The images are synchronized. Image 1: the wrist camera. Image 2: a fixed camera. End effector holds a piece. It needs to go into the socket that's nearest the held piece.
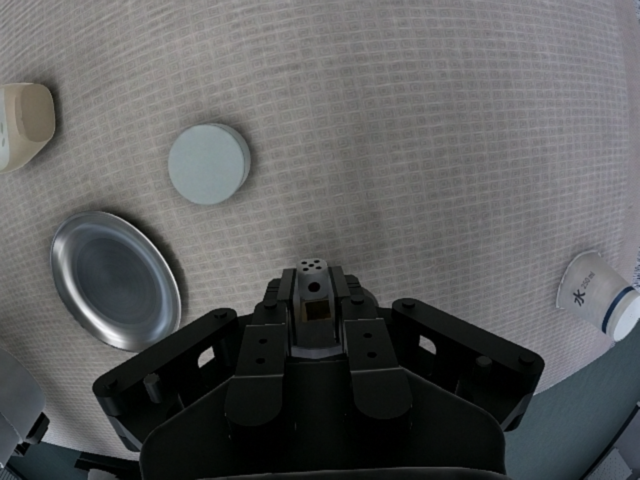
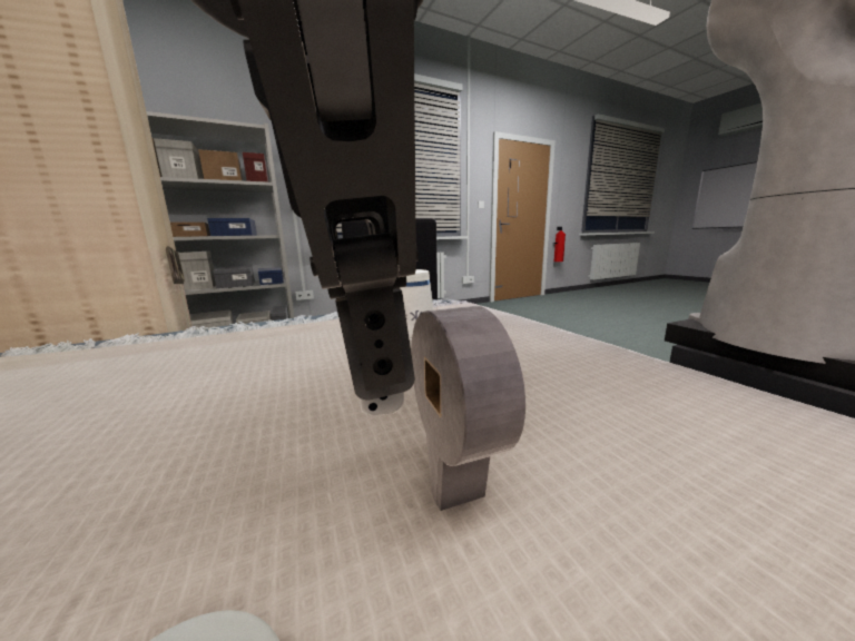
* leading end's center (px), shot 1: [313, 291]
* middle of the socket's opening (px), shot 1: [320, 309]
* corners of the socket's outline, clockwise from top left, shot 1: [304, 302], [335, 298], [338, 316], [304, 321]
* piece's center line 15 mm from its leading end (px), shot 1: [311, 267]
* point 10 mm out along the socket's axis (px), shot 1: [318, 294]
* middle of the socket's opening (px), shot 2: [432, 385]
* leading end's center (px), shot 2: [400, 386]
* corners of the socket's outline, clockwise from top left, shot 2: [424, 359], [439, 375], [440, 415], [425, 394]
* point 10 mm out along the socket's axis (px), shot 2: [410, 389]
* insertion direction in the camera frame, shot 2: [0.94, -0.11, 0.31]
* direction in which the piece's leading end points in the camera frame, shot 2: [0.97, -0.03, 0.25]
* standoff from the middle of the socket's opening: 14.7 mm
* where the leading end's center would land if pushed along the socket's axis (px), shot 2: [434, 381]
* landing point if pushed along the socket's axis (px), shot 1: [316, 313]
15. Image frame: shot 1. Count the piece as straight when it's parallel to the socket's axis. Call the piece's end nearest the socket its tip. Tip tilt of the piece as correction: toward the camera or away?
As correction, the tip should be tilted 4° toward the camera.
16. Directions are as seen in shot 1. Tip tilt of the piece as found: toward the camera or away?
As found, the tip is tilted 4° away from the camera.
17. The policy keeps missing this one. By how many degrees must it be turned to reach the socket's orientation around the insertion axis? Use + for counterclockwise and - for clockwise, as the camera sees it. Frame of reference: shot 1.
-6°
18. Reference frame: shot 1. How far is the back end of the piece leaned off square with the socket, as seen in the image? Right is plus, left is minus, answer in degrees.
5°
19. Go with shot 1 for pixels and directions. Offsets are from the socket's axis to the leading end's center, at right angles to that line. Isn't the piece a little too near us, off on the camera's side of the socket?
Yes
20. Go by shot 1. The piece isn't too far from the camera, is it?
No, it isn't.
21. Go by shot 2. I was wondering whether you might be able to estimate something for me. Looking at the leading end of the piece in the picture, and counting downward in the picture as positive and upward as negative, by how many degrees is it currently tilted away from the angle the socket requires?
+5°
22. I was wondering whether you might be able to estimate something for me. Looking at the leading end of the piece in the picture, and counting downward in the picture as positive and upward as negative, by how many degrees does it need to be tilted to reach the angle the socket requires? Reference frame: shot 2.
-5°
